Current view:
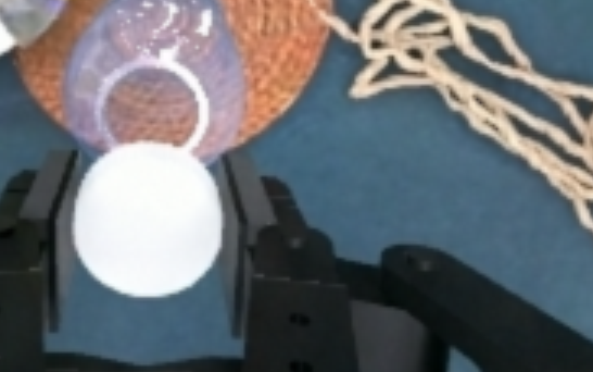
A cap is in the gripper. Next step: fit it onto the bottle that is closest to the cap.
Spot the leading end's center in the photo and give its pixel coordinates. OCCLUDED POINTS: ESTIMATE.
(148,209)

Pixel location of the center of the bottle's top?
(151,113)

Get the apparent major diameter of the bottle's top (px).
116 px

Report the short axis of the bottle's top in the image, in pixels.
109 px

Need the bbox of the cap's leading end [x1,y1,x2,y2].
[76, 140, 220, 274]

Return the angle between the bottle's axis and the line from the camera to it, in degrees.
17.6 degrees

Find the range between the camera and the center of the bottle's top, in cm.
19.0 cm

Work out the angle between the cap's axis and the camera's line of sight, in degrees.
24.8 degrees

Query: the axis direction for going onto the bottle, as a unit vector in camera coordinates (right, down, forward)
[0.04, -0.26, 0.96]

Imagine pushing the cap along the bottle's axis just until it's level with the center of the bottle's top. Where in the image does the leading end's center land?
(154,148)

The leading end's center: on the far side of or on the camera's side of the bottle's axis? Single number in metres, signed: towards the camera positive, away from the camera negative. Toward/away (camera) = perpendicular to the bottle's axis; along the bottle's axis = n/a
-0.0098

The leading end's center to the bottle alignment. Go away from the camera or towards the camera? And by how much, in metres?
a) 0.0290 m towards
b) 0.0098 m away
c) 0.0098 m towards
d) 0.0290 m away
c

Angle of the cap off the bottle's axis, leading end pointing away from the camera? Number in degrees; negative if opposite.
0.5
